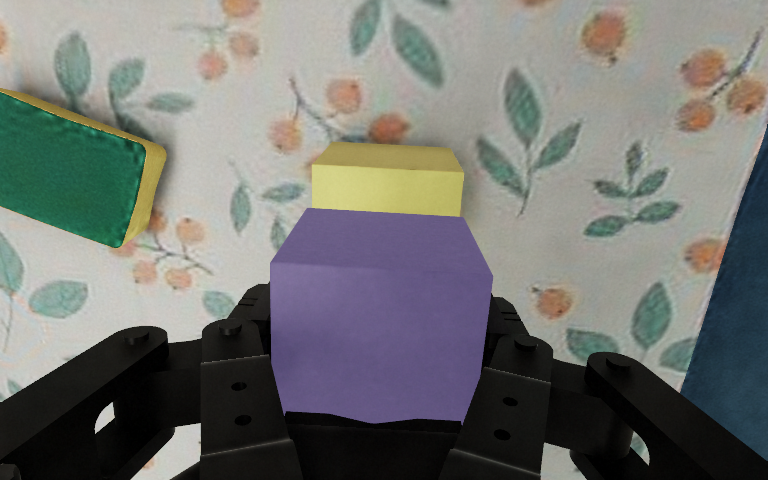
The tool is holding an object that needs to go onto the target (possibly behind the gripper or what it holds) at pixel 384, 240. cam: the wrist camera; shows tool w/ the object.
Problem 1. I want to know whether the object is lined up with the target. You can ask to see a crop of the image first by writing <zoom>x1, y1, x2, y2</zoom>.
<zoom>120, 10, 590, 480</zoom>
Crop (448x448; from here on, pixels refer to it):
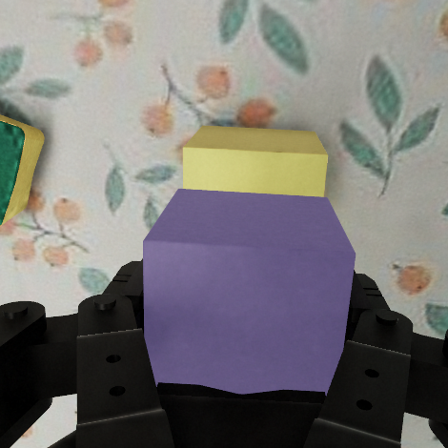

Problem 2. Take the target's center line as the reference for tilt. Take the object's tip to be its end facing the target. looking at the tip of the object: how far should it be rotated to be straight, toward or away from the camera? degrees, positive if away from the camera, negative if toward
-2°

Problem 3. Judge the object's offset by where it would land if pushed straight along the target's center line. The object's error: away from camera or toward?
Toward the camera.

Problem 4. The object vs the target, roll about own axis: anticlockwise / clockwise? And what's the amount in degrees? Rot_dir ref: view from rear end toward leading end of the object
0 deg

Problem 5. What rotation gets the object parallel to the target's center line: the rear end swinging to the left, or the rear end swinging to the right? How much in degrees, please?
1 deg left

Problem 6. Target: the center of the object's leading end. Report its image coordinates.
(248, 262)

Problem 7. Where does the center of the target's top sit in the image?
(251, 219)

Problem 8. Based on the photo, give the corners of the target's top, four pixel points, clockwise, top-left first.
(182, 146), (328, 154), (315, 285), (182, 277)

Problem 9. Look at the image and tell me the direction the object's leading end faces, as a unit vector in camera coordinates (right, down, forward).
[0.02, -0.31, 0.95]

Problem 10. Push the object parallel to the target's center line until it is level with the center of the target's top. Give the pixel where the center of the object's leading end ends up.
(254, 198)

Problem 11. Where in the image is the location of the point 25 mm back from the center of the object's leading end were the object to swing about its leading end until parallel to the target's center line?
(245, 296)
